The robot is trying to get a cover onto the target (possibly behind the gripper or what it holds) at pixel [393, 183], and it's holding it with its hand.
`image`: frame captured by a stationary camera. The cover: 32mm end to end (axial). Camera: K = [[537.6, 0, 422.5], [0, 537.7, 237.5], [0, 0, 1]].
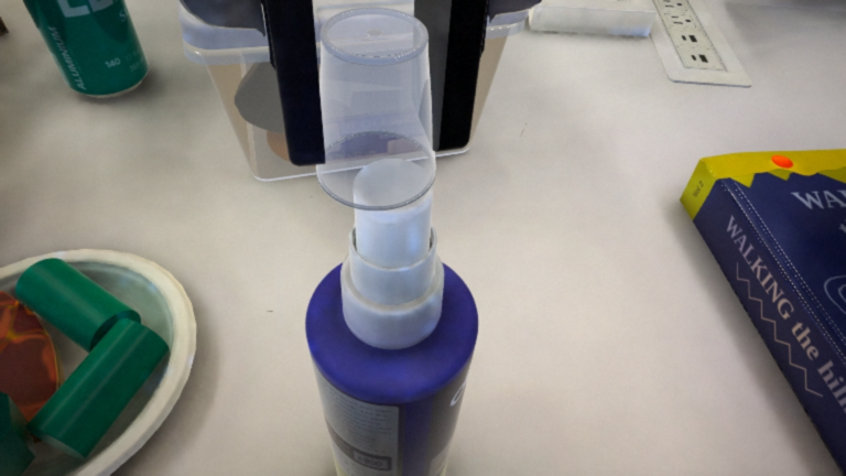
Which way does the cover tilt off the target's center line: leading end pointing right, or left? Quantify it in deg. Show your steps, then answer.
Leading end at x=376, y=169
30 mm back along its center line: x=374, y=39
If it were straight, that would be at x=373, y=40
The difference has a component of 1.7 px right
At about 5.73 px/mm, that's 1.7 / 5.73 = 0.3 mm
Its upper end leans asin(0.3 / 30) = 1° that way, so its leading end points left
=> 1° left

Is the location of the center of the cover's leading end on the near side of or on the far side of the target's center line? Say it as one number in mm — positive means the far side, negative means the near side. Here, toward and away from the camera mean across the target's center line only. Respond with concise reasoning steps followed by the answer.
Leading end at x=376, y=169, target at x=393, y=183
Gap along the axis ≈ 2.0 mm
Pushed straight on, it lands at x=376, y=176
Its miss has a component of 6.9 px to the far side
Scale that way ≈ 3.12 px/mm
Offset = 6.9 / 3.12 = 2.2 mm
=> +2.2

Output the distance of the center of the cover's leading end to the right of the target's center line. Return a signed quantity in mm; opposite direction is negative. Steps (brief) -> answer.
Leading end at x=376, y=169, target at x=393, y=183
Gap along the axis ≈ 2.0 mm
Pushed straight on, it lands at x=376, y=176
Its miss has a component of 16.9 px left
Scale that way ≈ 4.58 px/mm
Offset = 16.9 / 4.58 = 3.7 mm
=> -3.7
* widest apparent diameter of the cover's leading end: 120 px
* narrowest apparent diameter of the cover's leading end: 79 px
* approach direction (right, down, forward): [-0.05, 0.66, 0.75]
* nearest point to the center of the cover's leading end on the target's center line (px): x=393, y=176
